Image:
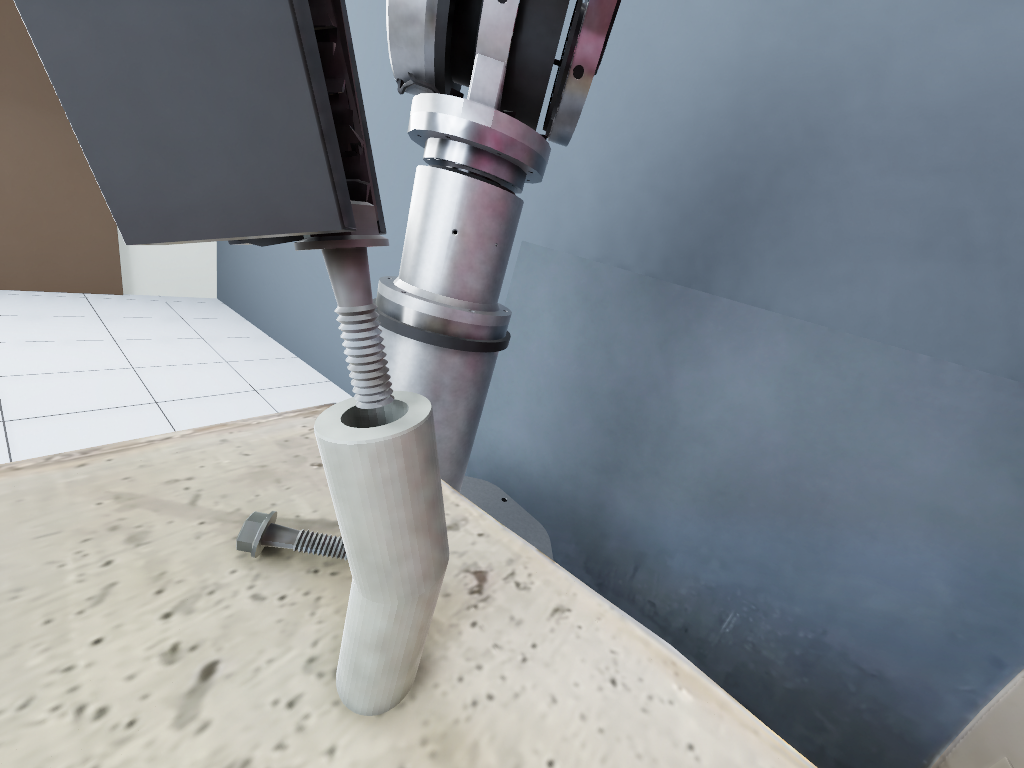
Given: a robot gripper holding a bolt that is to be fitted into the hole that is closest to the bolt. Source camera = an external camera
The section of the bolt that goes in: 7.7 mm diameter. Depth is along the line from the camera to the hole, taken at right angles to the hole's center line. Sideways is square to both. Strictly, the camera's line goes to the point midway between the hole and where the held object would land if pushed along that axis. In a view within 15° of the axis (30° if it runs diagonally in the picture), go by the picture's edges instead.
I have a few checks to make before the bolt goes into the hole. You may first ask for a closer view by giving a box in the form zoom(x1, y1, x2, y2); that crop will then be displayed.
zoom(250, 170, 520, 440)
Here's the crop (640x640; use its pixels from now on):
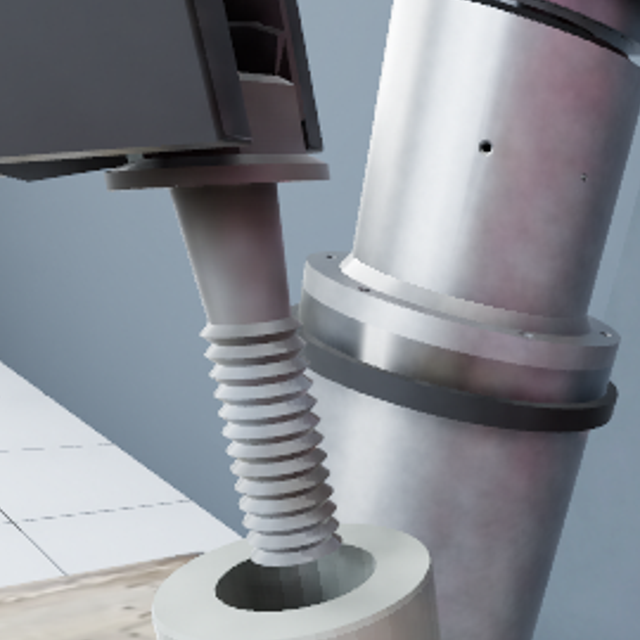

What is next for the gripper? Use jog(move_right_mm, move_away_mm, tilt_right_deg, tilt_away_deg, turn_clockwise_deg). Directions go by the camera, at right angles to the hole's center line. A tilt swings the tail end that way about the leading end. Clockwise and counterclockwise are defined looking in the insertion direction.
jog(-0.4, -0.1, 1, -1, 0)

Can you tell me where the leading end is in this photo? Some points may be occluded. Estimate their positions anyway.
(297,547)

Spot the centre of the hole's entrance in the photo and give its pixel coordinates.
(297,574)

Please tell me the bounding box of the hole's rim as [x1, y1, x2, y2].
[214, 542, 376, 611]

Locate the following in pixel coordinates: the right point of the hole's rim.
(375,559)

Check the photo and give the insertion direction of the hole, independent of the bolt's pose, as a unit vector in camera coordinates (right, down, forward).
[0.02, 0.93, 0.38]

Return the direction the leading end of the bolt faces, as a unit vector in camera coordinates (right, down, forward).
[0.05, 0.93, 0.37]

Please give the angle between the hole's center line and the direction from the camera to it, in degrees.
66 degrees

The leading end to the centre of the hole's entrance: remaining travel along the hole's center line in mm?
2.5 mm

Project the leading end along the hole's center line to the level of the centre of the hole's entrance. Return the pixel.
(302,573)

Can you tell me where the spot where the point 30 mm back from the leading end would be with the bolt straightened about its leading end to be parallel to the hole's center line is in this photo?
(231,185)
